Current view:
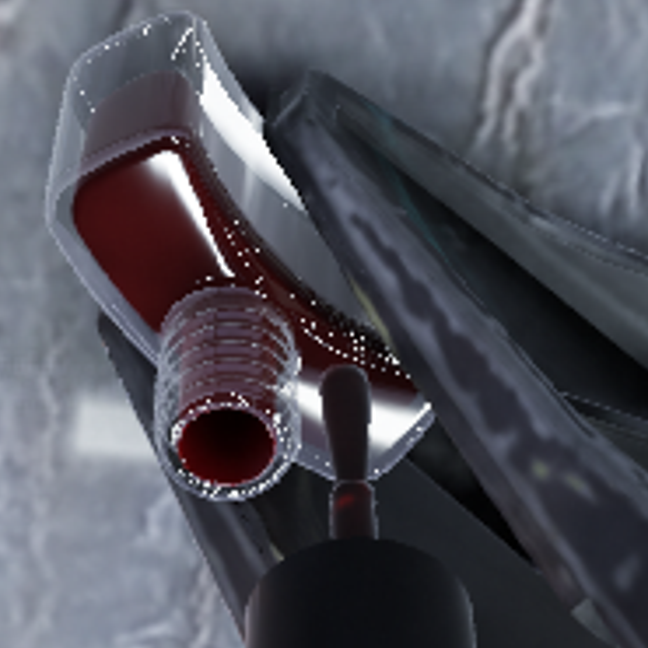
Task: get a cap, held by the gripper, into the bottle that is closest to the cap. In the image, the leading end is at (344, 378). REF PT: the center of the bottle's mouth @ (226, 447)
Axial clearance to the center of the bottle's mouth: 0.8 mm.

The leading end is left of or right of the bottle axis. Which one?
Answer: right
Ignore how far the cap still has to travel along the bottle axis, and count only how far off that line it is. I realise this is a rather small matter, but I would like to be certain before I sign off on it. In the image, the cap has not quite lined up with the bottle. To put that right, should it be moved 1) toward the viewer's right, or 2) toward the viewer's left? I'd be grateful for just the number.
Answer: 2
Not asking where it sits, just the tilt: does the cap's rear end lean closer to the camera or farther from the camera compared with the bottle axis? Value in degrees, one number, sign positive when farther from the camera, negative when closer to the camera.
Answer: 3
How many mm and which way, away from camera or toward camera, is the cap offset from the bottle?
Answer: 7.6 mm toward the camera.
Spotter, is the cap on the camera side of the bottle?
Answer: Yes
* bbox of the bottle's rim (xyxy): [180, 410, 272, 483]
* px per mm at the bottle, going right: 12.6
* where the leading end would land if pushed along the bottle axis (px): (343, 371)
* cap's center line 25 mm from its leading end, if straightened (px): (350, 606)
